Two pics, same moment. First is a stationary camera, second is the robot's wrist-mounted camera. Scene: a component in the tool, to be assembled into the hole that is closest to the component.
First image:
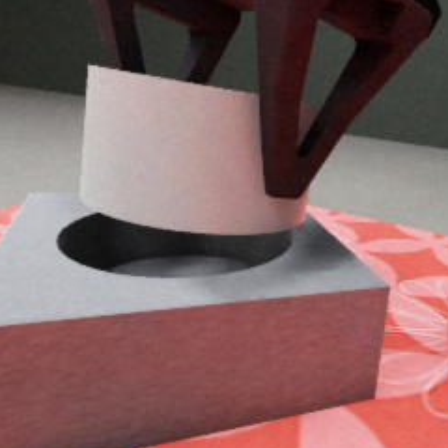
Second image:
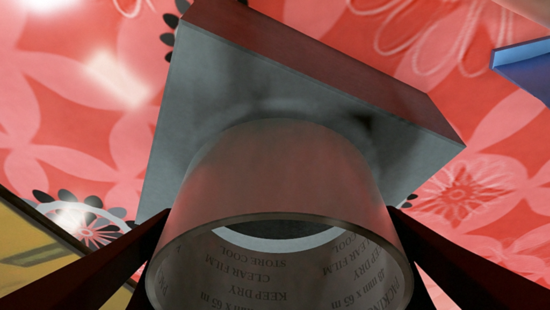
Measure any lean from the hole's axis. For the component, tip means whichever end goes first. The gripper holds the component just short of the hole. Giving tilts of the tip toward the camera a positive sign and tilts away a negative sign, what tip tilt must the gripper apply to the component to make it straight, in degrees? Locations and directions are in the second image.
+6°
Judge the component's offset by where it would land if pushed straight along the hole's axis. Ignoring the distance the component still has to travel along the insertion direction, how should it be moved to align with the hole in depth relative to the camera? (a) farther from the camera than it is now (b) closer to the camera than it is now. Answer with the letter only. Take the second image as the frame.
a
